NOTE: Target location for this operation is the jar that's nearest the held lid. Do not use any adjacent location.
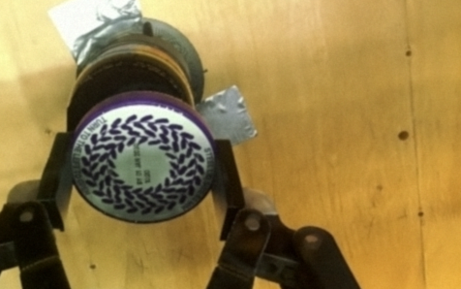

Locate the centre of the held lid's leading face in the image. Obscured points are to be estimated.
[143, 155]
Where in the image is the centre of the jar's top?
[127, 129]
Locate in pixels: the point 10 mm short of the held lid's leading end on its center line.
[142, 168]
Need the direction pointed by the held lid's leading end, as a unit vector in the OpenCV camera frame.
[0.02, -0.45, 0.89]
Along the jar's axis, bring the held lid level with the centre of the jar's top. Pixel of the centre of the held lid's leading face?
[143, 149]
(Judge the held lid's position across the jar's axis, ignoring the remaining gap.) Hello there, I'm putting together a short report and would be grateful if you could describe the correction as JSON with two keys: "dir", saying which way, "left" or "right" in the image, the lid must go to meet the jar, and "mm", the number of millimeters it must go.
{"dir": "left", "mm": 9.4}
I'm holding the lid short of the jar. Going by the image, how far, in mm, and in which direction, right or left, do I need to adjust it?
9.4 mm, left
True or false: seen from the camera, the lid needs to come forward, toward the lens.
True
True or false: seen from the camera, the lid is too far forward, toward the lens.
False
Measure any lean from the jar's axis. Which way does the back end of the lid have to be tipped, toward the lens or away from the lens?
Toward the lens
